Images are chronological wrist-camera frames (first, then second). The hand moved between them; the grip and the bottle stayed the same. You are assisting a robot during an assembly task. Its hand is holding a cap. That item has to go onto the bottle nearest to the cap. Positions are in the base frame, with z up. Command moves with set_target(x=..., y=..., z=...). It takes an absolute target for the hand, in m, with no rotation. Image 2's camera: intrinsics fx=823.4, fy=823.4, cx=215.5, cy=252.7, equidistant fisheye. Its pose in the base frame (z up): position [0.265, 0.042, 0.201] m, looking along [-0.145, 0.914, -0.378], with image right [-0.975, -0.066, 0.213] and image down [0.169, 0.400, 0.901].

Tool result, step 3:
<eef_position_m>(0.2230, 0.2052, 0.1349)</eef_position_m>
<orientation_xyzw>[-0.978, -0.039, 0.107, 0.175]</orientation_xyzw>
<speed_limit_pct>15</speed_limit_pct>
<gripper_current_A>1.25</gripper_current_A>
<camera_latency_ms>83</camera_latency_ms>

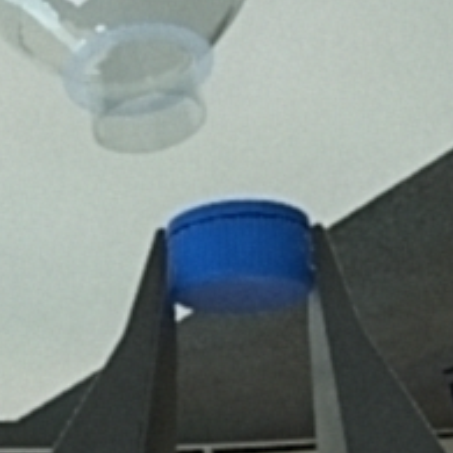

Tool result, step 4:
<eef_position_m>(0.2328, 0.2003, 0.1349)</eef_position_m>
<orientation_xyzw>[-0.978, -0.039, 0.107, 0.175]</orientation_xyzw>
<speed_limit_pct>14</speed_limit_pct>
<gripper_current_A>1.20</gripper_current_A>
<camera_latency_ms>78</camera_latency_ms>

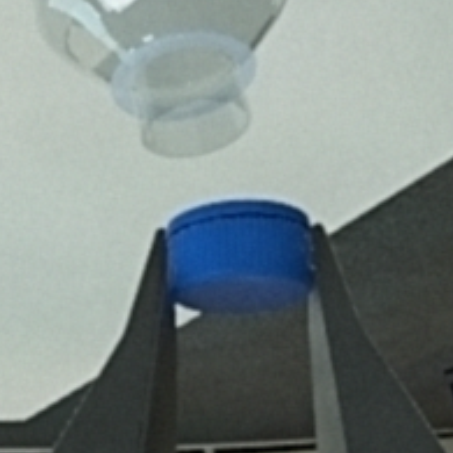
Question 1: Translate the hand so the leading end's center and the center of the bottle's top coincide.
set_target(x=0.2379, y=0.1918, z=0.1150)
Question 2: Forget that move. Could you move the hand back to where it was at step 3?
set_target(x=0.2230, y=0.2052, z=0.1349)
